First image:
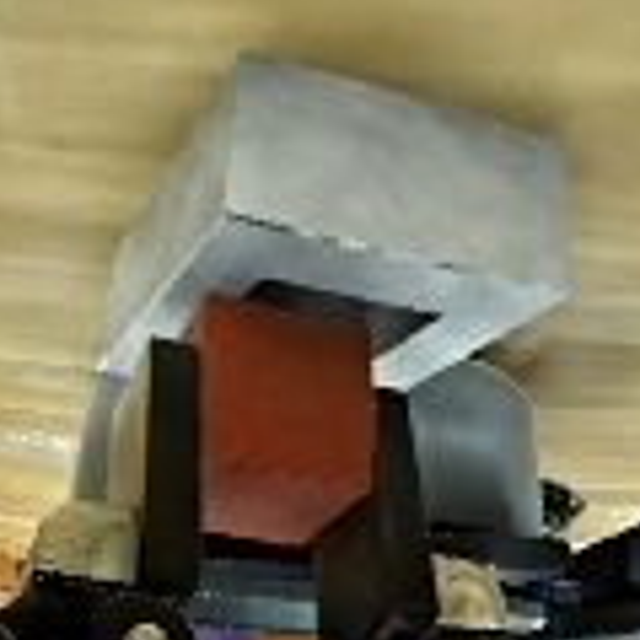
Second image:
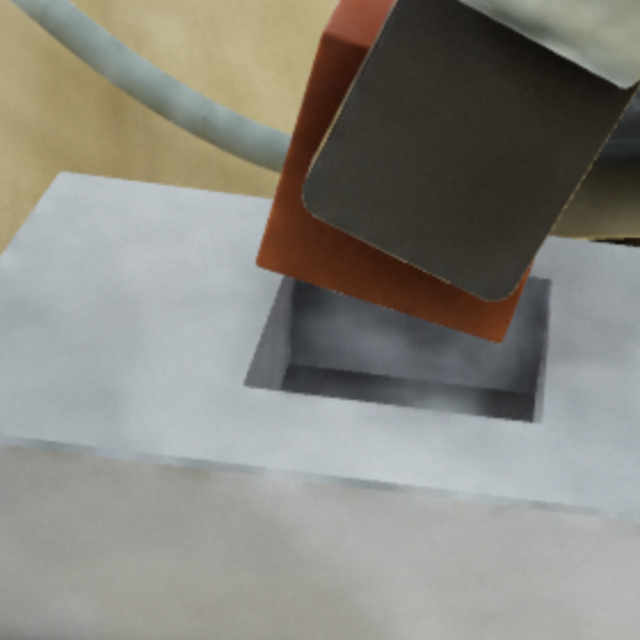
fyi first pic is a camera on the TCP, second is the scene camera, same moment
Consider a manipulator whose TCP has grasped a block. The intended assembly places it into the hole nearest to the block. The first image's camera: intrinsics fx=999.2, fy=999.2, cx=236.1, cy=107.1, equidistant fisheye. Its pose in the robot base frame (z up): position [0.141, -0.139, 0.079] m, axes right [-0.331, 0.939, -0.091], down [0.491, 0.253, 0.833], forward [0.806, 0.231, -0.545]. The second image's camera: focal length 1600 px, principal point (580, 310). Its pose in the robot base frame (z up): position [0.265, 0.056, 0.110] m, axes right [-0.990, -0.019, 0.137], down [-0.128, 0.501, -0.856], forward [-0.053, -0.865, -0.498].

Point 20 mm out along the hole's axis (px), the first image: (309, 455)
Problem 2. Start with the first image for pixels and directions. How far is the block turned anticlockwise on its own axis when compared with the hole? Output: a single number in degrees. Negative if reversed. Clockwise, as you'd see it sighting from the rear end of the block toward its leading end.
-1
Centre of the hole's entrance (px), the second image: (409, 328)
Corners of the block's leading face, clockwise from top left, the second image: (299, 164), (516, 236), (501, 347), (253, 267)
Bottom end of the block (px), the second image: (394, 250)
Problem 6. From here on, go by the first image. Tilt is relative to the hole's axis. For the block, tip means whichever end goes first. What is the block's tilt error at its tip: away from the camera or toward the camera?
The tip is off by 12° away from the camera.
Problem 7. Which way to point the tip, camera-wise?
Toward the camera.
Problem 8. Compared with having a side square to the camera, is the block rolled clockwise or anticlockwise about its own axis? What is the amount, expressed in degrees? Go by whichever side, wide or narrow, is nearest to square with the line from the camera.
Clockwise, 21°
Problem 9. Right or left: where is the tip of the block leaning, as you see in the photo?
left
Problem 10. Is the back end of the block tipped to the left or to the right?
right
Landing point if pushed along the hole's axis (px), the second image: (391, 287)
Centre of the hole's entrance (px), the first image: (317, 328)
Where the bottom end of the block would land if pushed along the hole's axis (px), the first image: (262, 324)
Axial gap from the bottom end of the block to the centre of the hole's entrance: 4.4 mm
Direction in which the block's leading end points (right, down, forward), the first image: [0.05, -0.71, 0.70]
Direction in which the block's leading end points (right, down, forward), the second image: [-0.34, 0.83, 0.45]
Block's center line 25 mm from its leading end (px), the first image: (253, 504)
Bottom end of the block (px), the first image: (259, 351)
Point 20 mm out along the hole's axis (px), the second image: (427, 151)
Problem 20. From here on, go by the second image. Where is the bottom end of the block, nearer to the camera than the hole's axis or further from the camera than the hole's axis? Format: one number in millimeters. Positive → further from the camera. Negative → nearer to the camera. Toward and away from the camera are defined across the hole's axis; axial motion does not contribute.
8.1
